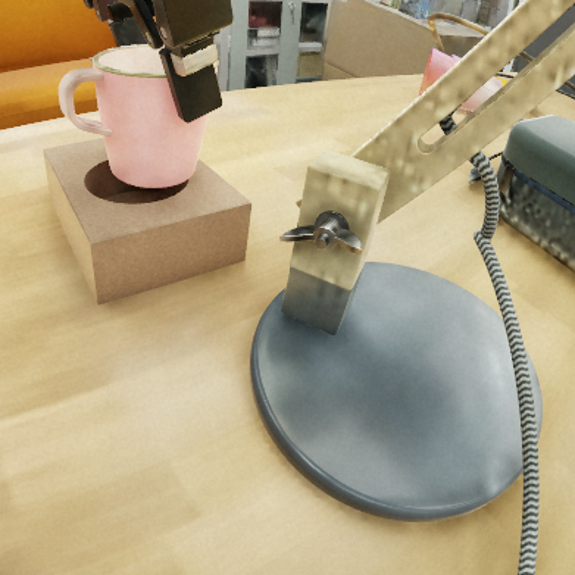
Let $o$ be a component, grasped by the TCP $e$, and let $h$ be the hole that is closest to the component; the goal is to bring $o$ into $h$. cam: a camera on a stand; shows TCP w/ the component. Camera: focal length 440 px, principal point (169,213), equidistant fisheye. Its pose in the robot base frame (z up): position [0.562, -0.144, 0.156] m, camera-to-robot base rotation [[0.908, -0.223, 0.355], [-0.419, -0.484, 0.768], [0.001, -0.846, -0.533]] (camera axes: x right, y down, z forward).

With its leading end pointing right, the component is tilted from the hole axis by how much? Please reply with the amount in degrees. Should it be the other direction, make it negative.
-2
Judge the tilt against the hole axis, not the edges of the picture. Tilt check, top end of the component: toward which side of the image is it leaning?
Right
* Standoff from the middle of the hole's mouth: 1.7 mm
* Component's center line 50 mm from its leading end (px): (154,86)
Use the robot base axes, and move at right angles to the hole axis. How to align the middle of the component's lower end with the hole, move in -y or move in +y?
-y
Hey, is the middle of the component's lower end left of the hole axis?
No
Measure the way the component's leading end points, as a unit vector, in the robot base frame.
[-0.02, 0.05, -1.00]
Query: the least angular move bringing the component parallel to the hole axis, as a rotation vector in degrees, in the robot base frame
[-3, -1, 0]
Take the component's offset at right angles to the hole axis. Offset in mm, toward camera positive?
-7.4 mm
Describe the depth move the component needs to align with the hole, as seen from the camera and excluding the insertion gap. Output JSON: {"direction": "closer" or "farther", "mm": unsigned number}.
{"direction": "closer", "mm": 7.4}
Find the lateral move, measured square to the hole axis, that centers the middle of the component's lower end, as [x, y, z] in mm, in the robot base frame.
[-11.6, -3.4, 0.0]
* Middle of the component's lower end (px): (152,167)
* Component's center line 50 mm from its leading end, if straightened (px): (151,85)
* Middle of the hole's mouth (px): (136,176)
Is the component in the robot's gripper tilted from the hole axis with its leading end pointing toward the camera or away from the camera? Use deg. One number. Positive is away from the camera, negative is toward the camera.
2
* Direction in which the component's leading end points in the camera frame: [-0.04, 0.83, 0.56]
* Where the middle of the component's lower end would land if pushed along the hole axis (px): (152,170)
